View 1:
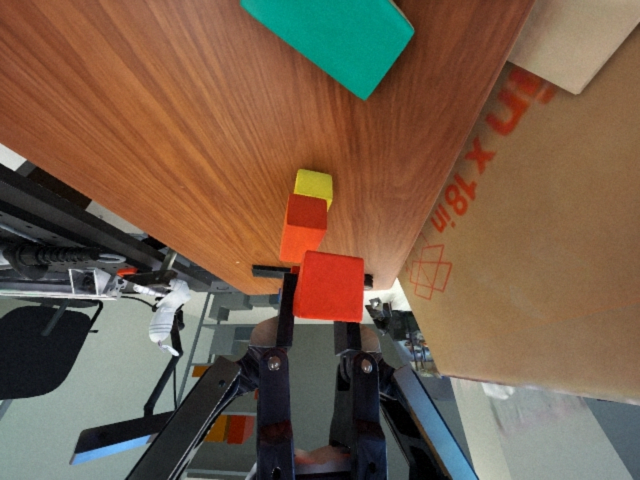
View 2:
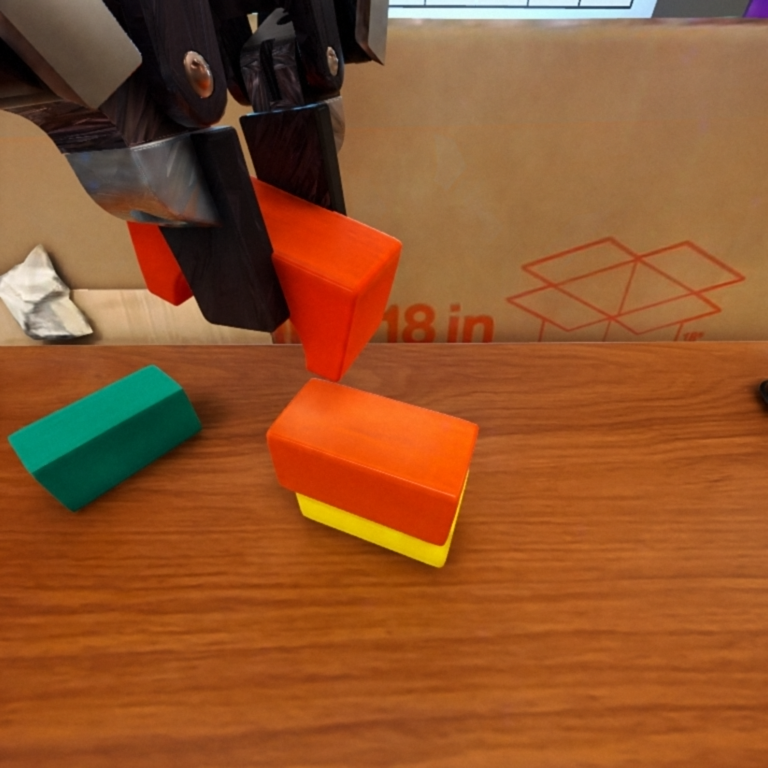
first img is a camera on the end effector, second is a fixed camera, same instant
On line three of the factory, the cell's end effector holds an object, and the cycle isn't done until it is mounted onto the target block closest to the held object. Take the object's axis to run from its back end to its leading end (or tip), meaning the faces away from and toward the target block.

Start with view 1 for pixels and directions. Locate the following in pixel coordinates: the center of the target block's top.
(300, 248)
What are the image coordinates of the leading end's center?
(320, 263)
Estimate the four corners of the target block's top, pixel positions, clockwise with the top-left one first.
(285, 224), (328, 231), (310, 264), (278, 261)
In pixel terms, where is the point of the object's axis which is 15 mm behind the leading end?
(318, 289)
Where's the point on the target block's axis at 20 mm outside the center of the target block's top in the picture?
(298, 271)
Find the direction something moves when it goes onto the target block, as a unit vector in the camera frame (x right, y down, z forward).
[0.01, -0.86, 0.51]
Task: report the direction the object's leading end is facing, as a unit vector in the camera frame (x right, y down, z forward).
[0.08, -0.95, 0.29]
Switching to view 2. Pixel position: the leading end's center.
(270, 311)
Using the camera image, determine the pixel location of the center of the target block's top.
(374, 427)
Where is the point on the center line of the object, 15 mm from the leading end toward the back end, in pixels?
(270, 266)
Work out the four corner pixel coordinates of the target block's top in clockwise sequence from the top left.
(311, 374), (481, 421), (461, 501), (262, 433)
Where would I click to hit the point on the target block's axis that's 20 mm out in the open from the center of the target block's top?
(373, 378)
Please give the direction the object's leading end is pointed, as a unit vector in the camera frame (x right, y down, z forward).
[-0.23, 0.64, 0.73]
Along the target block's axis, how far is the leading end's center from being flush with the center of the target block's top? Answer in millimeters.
28 mm
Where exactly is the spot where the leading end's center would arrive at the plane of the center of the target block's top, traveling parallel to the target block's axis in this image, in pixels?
(286, 381)
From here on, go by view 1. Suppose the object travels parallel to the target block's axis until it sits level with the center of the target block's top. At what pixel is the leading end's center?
(321, 225)
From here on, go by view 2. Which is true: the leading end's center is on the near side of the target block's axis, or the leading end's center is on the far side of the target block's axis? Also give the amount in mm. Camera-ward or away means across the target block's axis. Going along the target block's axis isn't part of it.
27 mm to the far side
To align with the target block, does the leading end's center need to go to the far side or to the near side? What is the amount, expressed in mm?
27 mm to the near side
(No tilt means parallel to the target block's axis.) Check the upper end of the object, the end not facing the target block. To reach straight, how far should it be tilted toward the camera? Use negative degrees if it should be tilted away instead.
-9°
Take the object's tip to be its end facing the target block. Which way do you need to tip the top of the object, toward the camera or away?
away
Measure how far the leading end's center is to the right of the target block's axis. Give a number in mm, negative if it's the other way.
-26
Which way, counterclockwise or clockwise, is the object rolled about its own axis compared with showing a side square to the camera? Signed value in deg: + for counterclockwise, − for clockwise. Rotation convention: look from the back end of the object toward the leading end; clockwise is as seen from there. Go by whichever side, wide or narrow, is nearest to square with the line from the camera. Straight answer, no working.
-34
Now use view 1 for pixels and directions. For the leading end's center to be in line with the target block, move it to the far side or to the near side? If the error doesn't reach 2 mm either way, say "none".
far side
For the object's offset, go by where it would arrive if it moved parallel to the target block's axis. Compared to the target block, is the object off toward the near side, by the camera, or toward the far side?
Toward the near side, 34 mm.
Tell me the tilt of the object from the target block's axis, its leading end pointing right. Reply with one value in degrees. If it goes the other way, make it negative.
3
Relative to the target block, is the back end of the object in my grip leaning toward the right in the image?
No
